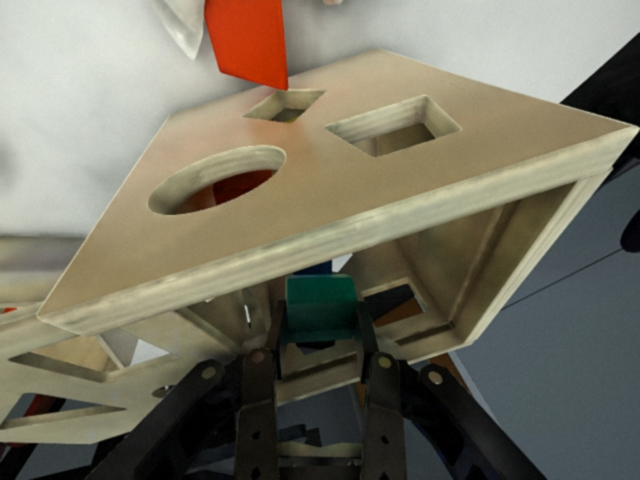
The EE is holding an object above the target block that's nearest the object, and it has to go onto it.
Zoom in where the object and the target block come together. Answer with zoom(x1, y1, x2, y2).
zoom(240, 210, 370, 340)
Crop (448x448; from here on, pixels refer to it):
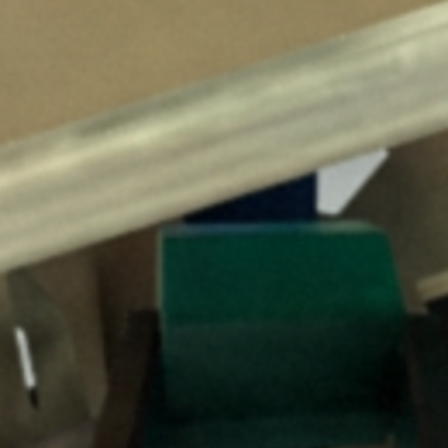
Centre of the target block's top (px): (251, 200)
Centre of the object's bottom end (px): (259, 245)
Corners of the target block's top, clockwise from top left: (172, 168), (320, 139), (319, 228), (188, 255)
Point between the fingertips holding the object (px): (282, 346)
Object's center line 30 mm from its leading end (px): (276, 391)
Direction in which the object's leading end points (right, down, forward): [-0.11, -0.73, 0.68]
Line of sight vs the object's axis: 57°

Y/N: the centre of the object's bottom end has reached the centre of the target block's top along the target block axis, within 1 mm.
No
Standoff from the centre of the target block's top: 11.2 mm
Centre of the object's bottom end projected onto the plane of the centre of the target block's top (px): (248, 201)

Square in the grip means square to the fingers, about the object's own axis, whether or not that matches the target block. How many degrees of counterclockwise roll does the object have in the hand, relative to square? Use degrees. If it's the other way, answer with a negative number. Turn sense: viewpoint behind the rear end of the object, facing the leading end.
-7

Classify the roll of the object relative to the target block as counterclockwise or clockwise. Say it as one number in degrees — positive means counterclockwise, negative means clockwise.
-8

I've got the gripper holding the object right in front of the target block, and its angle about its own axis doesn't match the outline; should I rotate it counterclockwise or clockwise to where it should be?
Rotate it 8° counterclockwise.

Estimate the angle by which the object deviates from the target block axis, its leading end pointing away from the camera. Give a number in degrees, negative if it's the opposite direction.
-1
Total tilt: 7°
